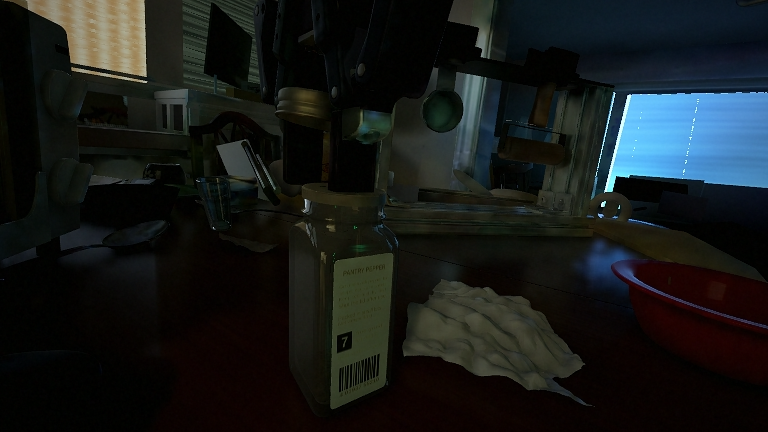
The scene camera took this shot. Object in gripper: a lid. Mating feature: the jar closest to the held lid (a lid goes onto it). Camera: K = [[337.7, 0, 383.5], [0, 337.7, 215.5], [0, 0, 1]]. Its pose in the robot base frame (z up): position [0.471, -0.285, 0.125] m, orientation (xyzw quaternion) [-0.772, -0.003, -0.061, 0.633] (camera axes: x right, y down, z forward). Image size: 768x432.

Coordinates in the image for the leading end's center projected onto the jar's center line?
(349, 127)

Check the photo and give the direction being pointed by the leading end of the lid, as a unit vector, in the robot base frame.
[-0.09, -0.07, -0.99]

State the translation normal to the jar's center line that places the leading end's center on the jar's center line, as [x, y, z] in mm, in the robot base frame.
[13.6, -11.5, 0.0]

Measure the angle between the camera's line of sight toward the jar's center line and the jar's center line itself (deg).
83.0°

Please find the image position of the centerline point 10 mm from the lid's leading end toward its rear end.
(325, 105)

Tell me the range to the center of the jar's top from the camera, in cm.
16.5 cm

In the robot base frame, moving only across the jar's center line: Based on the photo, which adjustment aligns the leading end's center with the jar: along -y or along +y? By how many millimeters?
Unclear from this view: somewhere between 26.0 mm -y and 9.0 mm -y. A closer look or another angle would help.

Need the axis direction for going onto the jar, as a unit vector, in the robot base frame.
[0.00, 0.00, -1.00]

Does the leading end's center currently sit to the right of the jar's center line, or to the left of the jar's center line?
left

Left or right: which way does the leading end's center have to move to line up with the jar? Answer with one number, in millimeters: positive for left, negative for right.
-12.8

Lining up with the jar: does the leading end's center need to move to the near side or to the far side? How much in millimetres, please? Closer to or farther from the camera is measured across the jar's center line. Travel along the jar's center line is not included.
Hard to tell from this view: probably between 17.0 mm to the near side and 1.0 mm to the near side. A closer look or another angle would help.

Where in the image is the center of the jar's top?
(344, 188)

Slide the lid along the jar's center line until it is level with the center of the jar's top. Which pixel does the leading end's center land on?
(318, 183)

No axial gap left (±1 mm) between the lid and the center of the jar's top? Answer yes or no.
no

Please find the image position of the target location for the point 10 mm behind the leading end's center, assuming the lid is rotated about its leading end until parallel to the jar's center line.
(323, 105)

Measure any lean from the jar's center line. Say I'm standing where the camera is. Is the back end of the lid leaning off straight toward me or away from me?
Away

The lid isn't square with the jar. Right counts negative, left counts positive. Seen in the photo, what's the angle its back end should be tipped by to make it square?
5.3°
